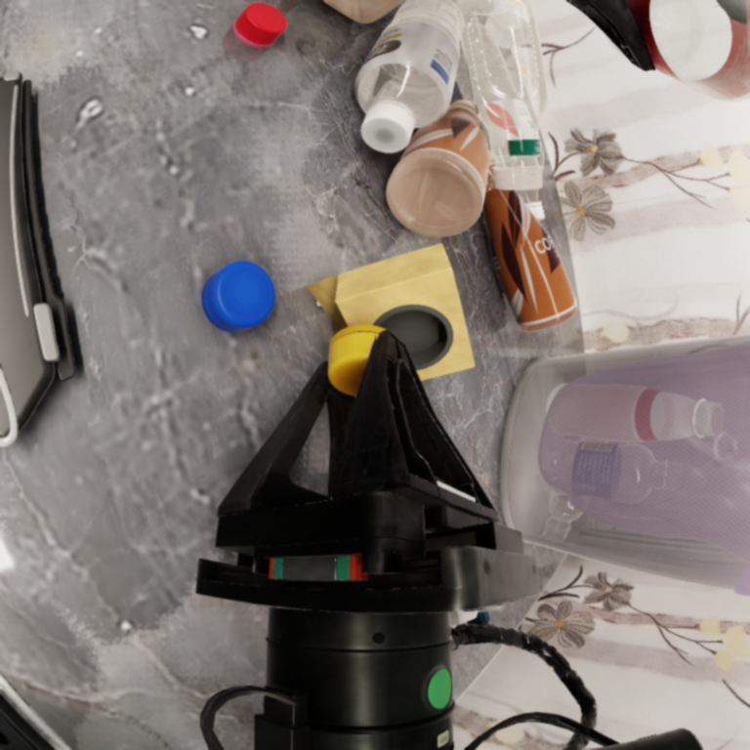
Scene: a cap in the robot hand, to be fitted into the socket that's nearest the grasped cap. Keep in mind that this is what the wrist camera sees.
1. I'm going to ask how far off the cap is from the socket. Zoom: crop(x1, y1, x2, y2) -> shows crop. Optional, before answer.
crop(230, 230, 490, 490)
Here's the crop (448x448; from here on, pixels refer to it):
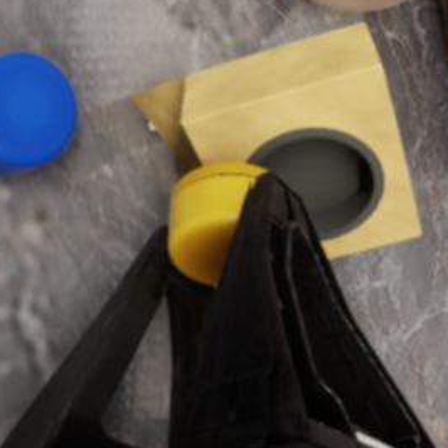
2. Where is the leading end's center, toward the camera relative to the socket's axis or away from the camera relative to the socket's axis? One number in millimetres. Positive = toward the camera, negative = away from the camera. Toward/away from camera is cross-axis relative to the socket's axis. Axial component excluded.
4
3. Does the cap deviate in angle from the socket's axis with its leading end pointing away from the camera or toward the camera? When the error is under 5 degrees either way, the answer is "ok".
toward
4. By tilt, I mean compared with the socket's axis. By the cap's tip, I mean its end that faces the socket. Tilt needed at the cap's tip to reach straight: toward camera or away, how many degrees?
Away, 10.2°
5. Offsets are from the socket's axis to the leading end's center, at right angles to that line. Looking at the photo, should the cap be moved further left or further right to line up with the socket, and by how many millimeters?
Further right, 21 mm
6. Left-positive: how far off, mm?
21 mm
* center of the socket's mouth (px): (311, 189)
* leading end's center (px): (231, 202)
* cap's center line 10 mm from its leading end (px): (230, 234)
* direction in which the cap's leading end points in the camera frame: [0.00, -0.82, 0.58]
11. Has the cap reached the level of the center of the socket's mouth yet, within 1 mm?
no
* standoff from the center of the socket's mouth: 8 mm
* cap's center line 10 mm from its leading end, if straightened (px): (231, 229)
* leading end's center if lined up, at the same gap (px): (314, 208)
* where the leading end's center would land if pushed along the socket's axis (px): (231, 182)
